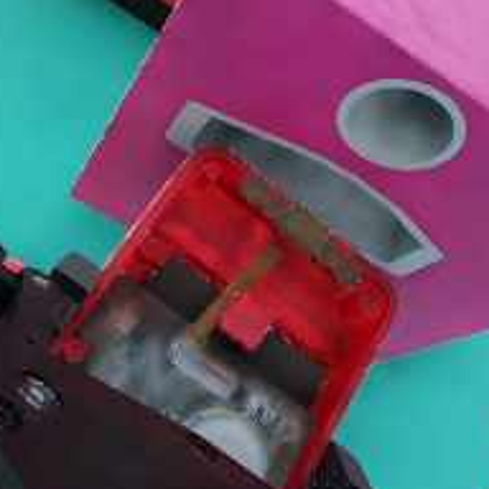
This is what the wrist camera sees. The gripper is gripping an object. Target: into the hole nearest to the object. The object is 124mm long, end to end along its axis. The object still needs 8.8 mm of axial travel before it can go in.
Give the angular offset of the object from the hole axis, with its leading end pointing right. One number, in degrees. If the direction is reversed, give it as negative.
13

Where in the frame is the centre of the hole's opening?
[313, 191]

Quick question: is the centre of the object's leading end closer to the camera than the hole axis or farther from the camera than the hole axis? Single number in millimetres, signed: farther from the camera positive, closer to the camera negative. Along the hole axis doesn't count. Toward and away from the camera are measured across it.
0.3

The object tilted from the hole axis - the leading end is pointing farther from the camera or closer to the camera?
Closer

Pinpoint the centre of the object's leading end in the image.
[303, 220]

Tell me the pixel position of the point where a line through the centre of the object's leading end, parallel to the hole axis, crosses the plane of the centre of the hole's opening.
[312, 191]
